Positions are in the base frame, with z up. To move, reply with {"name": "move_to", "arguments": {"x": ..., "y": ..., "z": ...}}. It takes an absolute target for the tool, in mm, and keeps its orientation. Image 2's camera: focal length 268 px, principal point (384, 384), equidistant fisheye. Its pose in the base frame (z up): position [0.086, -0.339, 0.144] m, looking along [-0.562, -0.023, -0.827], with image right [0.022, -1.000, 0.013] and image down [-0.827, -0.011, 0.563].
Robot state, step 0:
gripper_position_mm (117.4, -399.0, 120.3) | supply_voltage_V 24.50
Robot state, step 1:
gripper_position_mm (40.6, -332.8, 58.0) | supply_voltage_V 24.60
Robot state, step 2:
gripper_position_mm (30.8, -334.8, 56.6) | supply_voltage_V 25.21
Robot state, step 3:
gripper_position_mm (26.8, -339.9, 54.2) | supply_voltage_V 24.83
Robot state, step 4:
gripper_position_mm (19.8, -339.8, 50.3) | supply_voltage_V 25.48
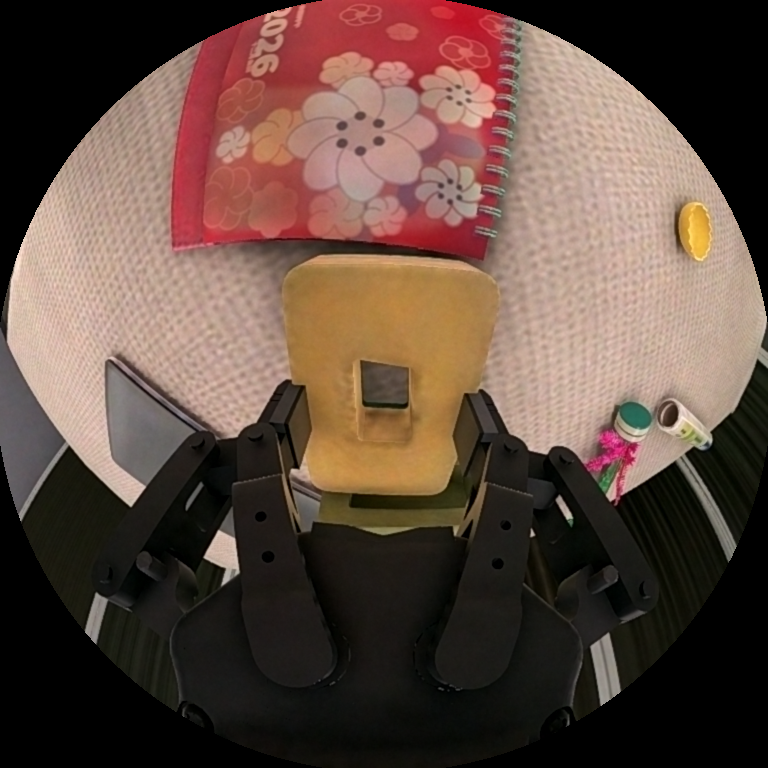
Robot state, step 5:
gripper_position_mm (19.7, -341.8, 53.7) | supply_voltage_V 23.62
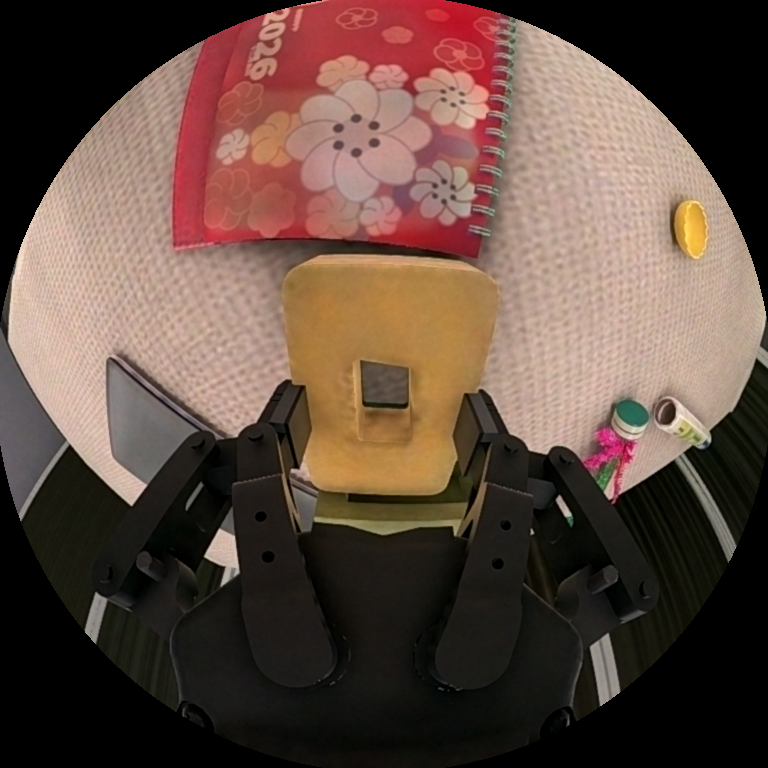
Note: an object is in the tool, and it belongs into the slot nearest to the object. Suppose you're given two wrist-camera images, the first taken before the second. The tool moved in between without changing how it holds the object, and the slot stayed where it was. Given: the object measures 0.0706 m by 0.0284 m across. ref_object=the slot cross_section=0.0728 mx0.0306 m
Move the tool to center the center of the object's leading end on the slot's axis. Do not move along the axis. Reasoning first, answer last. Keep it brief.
Now at (19.7, -341.8, 53.7)
Move by (-1.0, -18.7, 3.2)
x: 19.7 - 1.0 = 18.7
y: -341.8 - 18.7 = -360.5
z: 53.7 + 3.2 = 56.9
=> {"name": "move_to", "arguments": {"x": 18.7, "y": -360.5, "z": 56.9}}

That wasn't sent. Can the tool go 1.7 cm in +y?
{"name": "move_to", "arguments": {"x": 19.7, "y": -324.8, "z": 53.7}}
